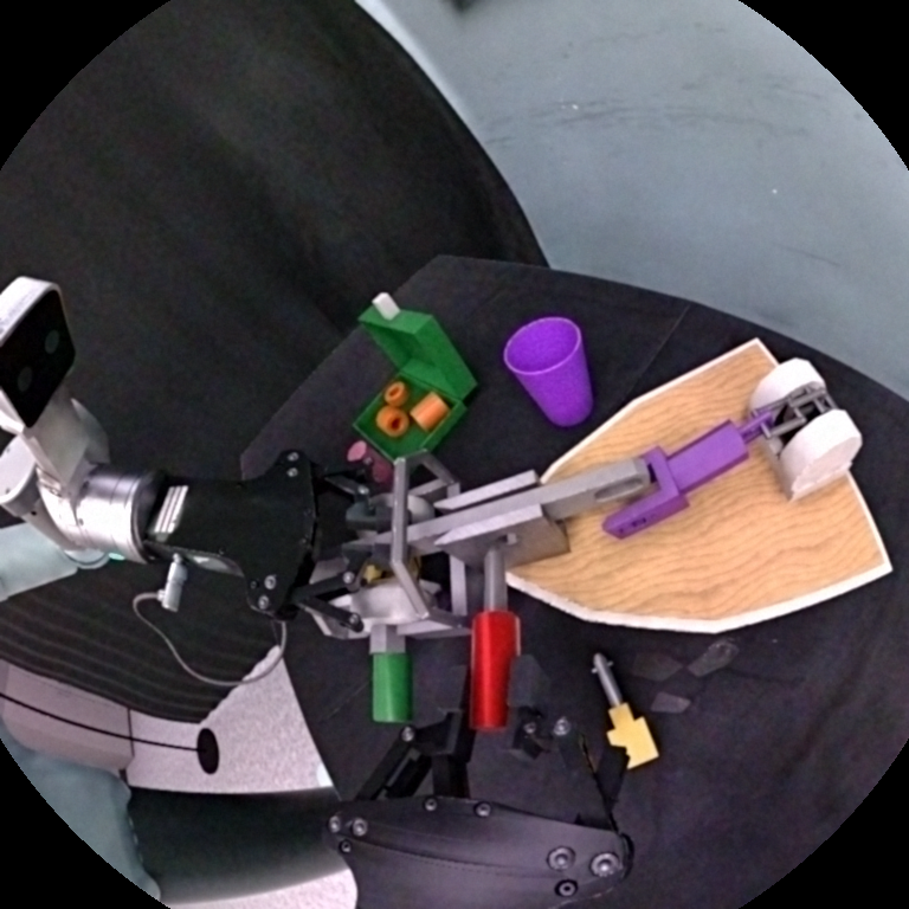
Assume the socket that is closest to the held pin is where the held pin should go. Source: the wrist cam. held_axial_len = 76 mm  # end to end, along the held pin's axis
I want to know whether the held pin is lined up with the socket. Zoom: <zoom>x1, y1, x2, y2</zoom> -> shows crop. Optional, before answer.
<zoom>440, 510, 560, 630</zoom>
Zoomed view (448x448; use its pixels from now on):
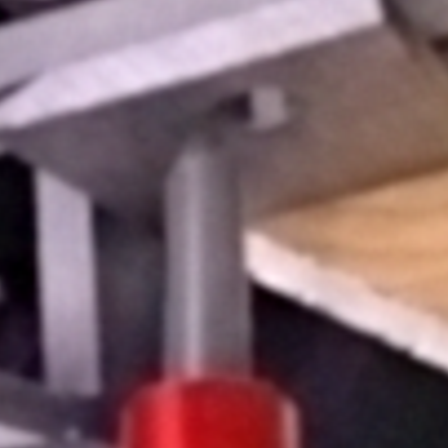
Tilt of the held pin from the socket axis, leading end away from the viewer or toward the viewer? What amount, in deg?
away, 12°
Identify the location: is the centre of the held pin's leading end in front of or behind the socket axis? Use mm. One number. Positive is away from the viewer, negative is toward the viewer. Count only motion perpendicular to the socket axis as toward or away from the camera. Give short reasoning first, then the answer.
Leading end at [205, 140], socket at [256, 109]
Gap along the axis ≈ 4.1 mm
Pushed straight in, it lands at [202, 108]
Its miss has a component of 7.2 px toward the viewer
Scale that way ≈ 3.36 px/mm
Offset = 7.2 / 3.36 = 2.1 mm
So: -2.1
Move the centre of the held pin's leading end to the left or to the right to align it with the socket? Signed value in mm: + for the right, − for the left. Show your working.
Leading end at [205, 140], socket at [256, 109]
Gap along the axis ≈ 4.1 mm
Pushed straight in, it lands at [202, 108]
Its miss has a component of 54.4 px to the left
Scale that way ≈ 8.57 px/mm
Offset = 54.4 / 8.57 = 6.3 mm
So: 6.3
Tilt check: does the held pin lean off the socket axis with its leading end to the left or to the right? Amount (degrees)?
right, 4°
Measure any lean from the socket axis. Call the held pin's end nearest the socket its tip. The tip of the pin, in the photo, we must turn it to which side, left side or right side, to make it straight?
left
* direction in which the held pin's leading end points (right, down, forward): [0.05, -0.67, 0.74]
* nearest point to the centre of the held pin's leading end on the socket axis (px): [260, 141]
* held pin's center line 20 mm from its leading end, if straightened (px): [221, 307]
